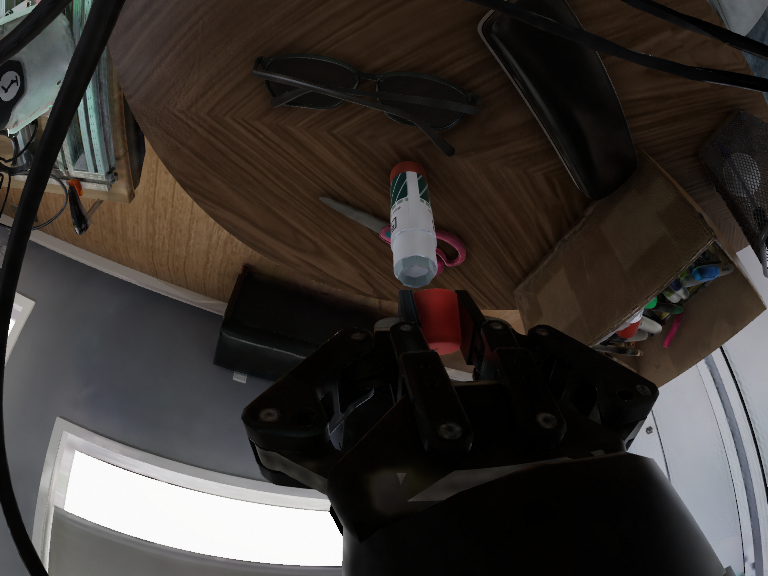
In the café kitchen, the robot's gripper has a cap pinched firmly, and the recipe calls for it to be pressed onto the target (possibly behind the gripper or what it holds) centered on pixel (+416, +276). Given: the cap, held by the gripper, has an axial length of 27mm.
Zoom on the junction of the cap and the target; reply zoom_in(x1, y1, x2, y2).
zoom_in(370, 240, 500, 370)
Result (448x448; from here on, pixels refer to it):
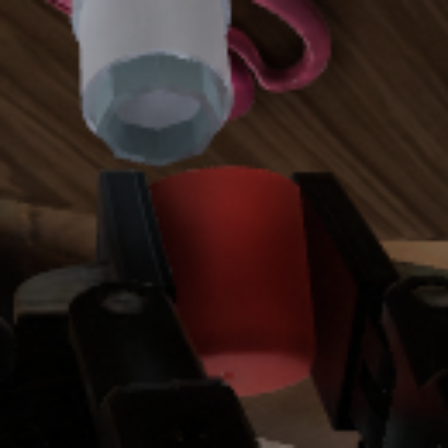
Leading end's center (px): (215, 205)
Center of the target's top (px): (158, 126)
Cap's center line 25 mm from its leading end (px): (228, 366)
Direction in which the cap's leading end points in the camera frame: [-0.02, -0.89, 0.45]
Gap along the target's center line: 10.9 mm
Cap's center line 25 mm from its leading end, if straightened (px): (229, 349)
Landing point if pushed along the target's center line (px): (210, 150)

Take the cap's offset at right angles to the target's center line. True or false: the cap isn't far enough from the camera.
False

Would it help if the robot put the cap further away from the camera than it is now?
No

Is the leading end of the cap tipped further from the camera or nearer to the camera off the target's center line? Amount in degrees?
Nearer, 13°

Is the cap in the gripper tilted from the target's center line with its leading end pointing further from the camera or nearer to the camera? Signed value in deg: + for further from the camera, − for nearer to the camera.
-13

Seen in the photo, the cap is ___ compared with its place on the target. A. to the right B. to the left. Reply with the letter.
A

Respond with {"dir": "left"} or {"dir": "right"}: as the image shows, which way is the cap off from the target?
{"dir": "right"}
